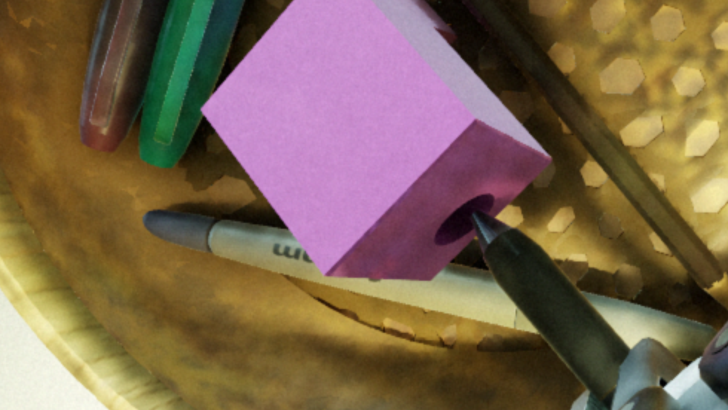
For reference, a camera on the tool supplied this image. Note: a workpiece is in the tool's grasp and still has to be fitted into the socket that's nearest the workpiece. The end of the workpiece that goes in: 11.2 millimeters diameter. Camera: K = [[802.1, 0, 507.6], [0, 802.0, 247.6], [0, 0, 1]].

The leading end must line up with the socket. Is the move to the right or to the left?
Left
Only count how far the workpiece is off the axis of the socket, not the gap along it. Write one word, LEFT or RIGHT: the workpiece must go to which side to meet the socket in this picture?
LEFT
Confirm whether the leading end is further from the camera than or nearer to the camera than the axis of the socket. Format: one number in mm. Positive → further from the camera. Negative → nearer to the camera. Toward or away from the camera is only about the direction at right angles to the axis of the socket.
-0.2
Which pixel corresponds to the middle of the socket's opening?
(464, 220)
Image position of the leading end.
(474, 213)
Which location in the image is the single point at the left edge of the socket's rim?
(435, 244)
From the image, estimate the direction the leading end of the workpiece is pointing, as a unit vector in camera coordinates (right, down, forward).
[-0.62, -0.73, 0.29]
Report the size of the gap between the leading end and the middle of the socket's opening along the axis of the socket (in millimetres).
0.3
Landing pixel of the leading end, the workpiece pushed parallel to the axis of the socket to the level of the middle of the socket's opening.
(473, 212)
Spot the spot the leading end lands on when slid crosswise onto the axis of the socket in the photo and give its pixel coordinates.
(465, 221)
